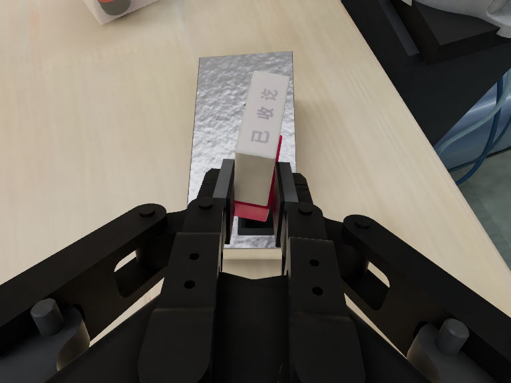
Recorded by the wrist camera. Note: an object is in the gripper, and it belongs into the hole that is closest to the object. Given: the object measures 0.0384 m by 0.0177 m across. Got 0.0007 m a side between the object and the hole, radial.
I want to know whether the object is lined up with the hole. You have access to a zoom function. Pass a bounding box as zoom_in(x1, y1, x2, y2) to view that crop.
zoom_in(140, 40, 360, 260)
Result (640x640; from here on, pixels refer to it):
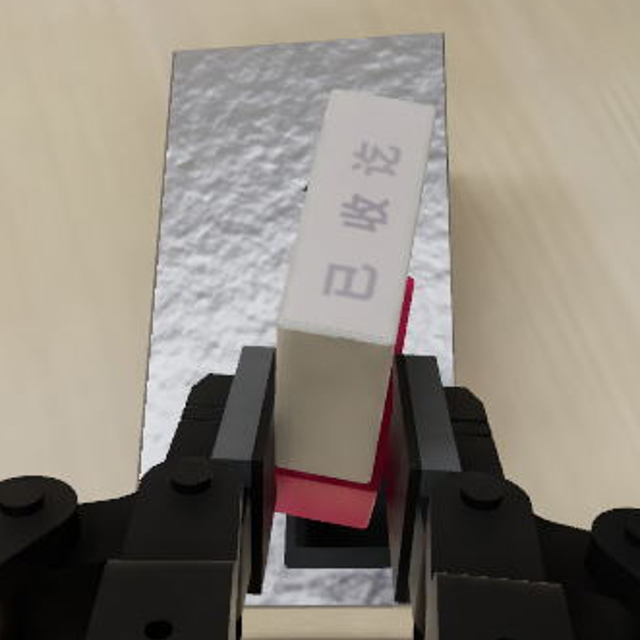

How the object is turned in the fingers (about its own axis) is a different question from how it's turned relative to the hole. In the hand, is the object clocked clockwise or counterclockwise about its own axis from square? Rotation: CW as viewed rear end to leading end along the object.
Clockwise

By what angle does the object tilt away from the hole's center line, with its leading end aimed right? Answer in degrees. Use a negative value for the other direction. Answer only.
-8.7

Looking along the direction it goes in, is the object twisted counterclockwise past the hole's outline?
No.

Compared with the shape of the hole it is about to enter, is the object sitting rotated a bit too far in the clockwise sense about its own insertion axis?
Yes
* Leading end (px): (337, 420)
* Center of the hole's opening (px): (344, 449)
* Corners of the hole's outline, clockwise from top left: (299, 358), (391, 355), (393, 546), (294, 547)
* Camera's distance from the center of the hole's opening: 17.8 cm
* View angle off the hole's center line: 18.6°
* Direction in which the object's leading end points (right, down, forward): [-0.04, 0.35, 0.94]
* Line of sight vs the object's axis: 22.0°
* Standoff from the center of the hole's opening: 16.7 mm
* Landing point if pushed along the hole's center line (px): (346, 448)
